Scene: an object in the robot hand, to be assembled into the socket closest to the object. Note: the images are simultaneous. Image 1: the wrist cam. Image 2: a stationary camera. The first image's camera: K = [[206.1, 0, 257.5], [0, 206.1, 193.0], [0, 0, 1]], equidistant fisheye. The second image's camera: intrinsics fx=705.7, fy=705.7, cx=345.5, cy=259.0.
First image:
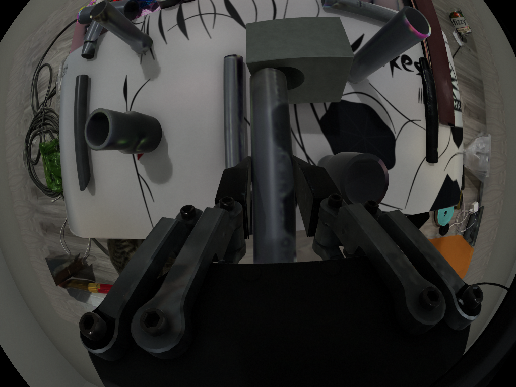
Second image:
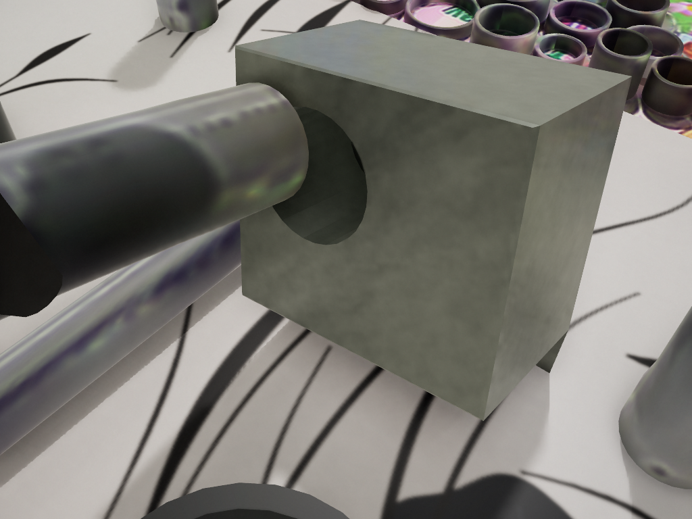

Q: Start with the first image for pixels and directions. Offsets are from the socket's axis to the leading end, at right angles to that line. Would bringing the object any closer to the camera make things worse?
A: Yes
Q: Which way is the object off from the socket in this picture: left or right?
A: left
